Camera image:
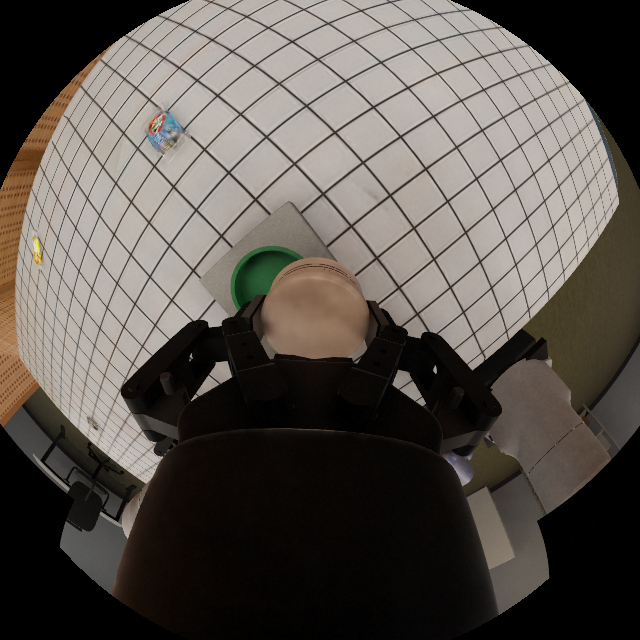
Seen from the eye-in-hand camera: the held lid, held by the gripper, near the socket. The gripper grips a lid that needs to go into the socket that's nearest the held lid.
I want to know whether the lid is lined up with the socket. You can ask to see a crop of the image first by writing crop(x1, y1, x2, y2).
crop(140, 140, 440, 440)
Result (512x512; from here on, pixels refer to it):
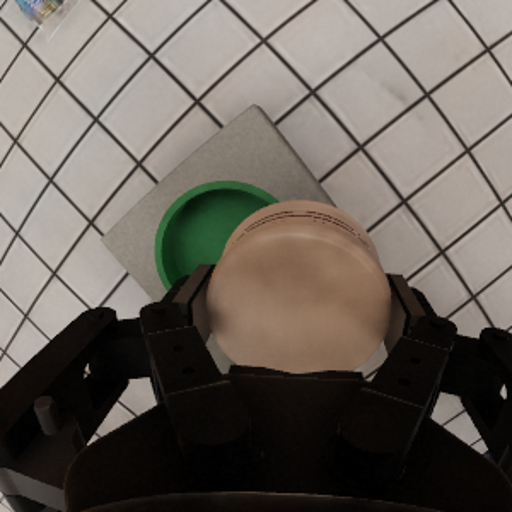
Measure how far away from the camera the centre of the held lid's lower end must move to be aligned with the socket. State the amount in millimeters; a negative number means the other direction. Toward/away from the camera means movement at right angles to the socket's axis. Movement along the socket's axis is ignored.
11.6
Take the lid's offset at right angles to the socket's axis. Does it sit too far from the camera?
No.
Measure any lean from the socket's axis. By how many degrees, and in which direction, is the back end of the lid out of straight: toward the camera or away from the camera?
6.3°, away from the camera
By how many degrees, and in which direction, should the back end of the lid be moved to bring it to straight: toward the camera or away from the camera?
6.3°, toward the camera
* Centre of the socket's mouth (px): (227, 257)
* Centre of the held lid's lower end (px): (300, 277)
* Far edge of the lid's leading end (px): (278, 339)
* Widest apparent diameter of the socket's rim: 137 px
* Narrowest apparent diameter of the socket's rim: 129 px
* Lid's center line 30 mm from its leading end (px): (298, 317)
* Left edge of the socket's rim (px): (162, 239)
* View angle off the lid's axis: 27.2°
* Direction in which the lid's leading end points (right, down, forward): [0.01, -0.52, 0.85]
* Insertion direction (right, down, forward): [-0.01, -0.42, 0.91]
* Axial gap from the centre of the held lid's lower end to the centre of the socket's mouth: 30.2 mm
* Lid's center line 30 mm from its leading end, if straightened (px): (299, 309)
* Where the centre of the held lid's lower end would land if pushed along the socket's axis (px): (300, 254)
